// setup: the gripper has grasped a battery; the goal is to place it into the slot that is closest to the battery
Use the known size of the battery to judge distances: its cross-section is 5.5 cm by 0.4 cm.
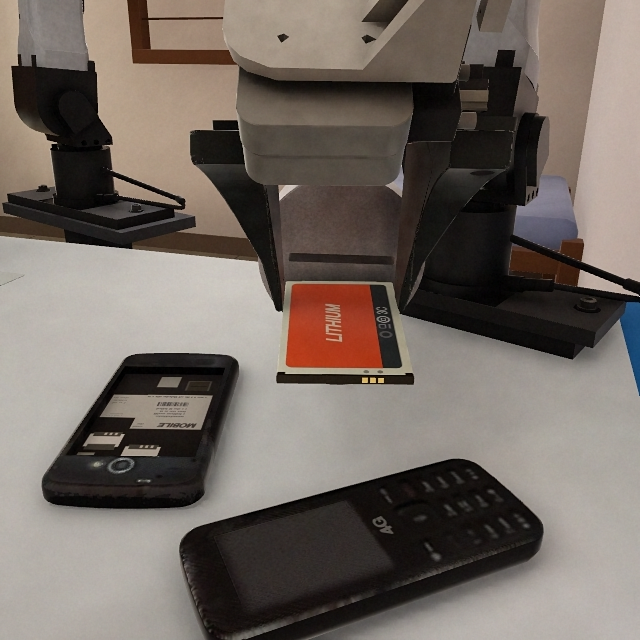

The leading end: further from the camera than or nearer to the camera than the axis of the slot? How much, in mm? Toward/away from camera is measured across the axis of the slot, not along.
10.4 mm further

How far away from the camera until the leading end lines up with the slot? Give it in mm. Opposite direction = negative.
-10.4

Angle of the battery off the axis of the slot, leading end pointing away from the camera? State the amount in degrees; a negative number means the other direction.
-7

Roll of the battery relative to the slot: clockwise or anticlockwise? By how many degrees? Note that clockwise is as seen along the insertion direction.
1° anticlockwise

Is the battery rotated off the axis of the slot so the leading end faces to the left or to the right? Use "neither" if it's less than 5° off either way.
neither

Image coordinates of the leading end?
(339, 284)

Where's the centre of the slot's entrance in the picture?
(341, 258)

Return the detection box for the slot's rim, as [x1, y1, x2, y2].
[288, 252, 394, 264]

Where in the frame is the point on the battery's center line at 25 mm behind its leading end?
(340, 307)

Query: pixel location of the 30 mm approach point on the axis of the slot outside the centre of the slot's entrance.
(342, 276)

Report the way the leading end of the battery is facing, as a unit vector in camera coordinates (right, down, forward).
[0.00, -0.48, 0.88]

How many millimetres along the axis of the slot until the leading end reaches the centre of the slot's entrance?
11.3 mm

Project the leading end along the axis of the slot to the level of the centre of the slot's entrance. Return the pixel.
(338, 277)

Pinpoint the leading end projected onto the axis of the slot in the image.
(341, 265)
